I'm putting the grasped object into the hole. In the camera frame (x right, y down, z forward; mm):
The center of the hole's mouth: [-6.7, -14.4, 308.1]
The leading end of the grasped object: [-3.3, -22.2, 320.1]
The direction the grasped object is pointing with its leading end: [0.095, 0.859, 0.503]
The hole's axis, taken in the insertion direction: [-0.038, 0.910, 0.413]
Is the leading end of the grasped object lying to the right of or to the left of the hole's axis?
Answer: right
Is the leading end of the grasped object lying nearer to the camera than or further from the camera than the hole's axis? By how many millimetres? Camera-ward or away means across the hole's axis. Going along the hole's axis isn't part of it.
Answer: 14 mm further
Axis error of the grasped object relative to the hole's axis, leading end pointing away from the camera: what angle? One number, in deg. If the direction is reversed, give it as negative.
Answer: 6
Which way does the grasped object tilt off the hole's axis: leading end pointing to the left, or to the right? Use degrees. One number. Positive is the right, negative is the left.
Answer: 8
